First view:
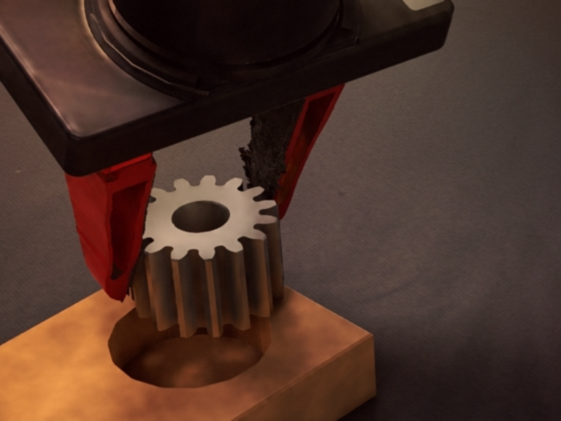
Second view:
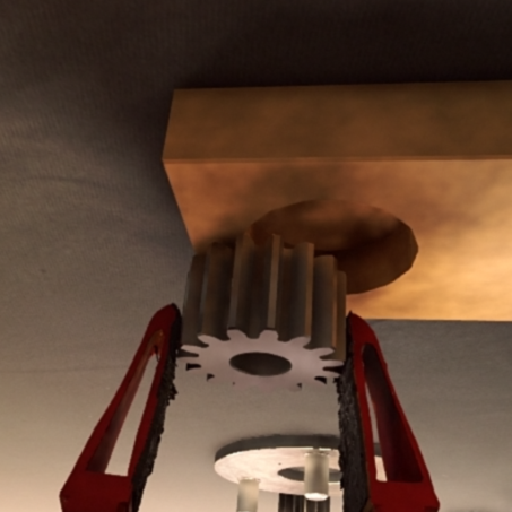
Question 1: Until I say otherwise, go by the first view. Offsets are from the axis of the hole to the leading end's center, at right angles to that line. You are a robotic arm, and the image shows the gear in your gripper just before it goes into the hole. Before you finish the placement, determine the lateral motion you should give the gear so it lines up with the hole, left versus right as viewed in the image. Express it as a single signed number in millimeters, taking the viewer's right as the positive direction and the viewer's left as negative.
-6.3 mm

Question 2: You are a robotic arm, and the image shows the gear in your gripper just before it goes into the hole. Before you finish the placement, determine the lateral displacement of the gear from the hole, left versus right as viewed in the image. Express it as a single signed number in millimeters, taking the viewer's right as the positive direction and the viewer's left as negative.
+6.3 mm

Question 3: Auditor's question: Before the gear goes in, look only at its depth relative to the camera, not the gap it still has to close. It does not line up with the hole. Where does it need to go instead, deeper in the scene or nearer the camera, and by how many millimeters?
Nearer the camera, 18.8 mm

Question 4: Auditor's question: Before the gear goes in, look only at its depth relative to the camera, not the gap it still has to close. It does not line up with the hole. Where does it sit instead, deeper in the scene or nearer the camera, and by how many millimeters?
Deeper in the scene, 18.8 mm
